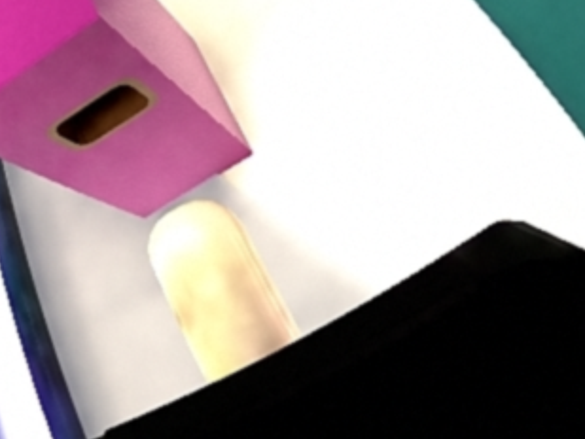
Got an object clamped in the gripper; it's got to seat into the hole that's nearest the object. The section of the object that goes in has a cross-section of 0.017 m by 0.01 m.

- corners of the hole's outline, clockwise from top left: (50, 130), (125, 80), (153, 102), (83, 148)
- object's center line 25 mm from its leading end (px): (242, 335)

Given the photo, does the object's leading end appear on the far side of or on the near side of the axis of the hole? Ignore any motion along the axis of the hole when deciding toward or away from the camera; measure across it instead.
near side

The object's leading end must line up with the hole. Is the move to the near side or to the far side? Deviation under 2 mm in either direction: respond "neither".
far side
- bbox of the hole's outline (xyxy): [50, 80, 153, 148]

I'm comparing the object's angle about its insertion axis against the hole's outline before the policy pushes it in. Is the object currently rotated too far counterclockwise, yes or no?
No.

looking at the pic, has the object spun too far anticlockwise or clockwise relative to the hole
clockwise

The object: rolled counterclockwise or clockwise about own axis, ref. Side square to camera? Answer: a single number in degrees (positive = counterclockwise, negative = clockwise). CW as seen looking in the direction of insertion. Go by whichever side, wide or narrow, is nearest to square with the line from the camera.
13
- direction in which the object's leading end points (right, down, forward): [-0.44, -0.74, 0.51]
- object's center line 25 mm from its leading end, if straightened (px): (241, 336)
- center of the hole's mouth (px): (102, 116)
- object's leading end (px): (182, 211)
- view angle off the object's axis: 68°
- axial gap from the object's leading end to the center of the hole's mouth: 28 mm
